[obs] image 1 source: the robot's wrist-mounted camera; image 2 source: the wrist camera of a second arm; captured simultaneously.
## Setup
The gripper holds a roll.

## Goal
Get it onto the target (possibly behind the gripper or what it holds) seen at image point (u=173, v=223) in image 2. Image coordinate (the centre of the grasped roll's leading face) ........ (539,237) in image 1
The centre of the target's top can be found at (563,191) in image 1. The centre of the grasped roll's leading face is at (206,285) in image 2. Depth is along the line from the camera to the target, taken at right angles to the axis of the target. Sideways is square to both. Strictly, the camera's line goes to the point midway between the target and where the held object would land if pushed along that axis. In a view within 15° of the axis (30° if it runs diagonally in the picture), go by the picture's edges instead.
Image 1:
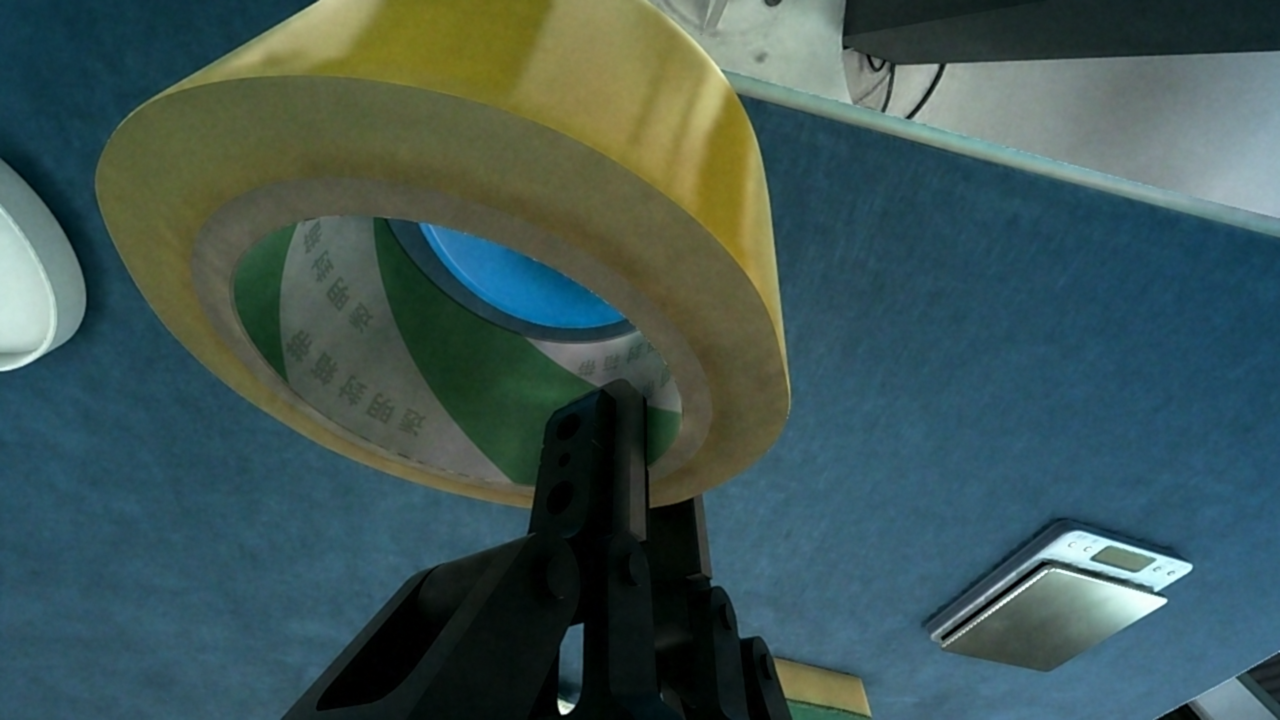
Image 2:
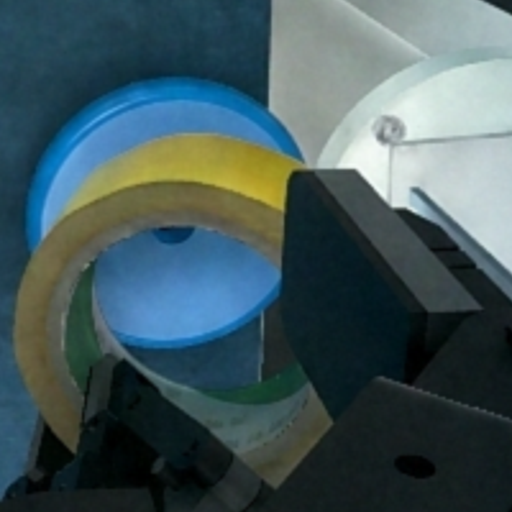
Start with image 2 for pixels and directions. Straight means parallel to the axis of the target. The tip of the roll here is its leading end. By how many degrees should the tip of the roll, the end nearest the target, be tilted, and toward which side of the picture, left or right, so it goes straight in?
18° to the left
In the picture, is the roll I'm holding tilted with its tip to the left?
No
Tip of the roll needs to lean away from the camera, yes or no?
No
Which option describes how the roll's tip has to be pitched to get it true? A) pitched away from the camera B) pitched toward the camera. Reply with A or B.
B
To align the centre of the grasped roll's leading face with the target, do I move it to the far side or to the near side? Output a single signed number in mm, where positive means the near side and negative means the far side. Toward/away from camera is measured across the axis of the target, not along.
0.2
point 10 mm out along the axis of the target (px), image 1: (559,197)
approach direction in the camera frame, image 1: [-0.02, -0.53, 0.85]
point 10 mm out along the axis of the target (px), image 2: (179,234)
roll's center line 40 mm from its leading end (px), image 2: (187,337)
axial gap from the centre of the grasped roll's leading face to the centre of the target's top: 50.6 mm
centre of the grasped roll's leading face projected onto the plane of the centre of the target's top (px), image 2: (172,223)
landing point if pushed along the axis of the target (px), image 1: (564,192)
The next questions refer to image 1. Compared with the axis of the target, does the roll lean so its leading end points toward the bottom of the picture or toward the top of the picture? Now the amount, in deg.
up, 20 degrees
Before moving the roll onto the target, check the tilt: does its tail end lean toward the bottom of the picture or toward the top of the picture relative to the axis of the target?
down
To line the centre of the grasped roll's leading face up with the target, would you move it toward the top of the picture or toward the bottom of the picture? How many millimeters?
up, 0.3 mm
